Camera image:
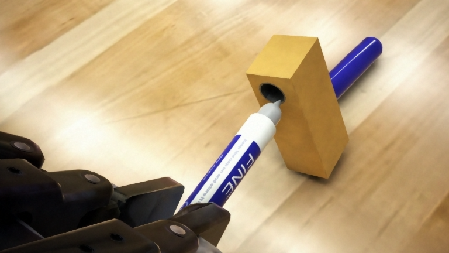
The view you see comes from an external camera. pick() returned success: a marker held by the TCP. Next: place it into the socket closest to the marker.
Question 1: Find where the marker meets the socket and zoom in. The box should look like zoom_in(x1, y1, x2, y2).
zoom_in(210, 80, 310, 180)
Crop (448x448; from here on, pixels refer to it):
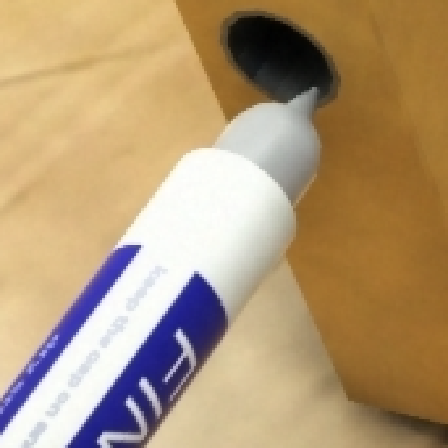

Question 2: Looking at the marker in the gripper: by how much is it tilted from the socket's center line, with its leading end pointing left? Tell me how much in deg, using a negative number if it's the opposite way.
-2

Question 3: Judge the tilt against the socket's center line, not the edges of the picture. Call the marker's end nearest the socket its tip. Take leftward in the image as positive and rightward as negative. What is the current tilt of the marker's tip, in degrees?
-2°

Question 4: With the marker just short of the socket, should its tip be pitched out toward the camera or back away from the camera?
Out toward the camera

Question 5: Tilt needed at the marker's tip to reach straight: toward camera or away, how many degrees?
Toward, 5°

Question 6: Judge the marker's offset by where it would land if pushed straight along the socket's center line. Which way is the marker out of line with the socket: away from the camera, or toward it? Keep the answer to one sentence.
It is out of line toward the camera.

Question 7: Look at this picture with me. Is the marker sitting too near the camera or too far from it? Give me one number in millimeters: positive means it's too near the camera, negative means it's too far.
+1.6 mm

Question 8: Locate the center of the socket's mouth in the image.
x=279, y=59

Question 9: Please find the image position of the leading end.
x=315, y=90

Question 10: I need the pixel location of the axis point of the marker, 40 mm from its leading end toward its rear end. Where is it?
x=84, y=407

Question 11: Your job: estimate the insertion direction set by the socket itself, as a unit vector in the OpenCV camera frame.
[0.51, -0.71, 0.48]

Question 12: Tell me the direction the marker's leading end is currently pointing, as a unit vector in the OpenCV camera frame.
[0.52, -0.66, 0.55]

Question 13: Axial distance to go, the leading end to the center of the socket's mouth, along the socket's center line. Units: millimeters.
1.7 mm

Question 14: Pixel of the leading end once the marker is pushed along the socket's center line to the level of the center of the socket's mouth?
x=324, y=77

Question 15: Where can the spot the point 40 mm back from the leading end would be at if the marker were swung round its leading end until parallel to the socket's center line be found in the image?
x=89, y=433

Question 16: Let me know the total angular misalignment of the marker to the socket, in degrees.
5°
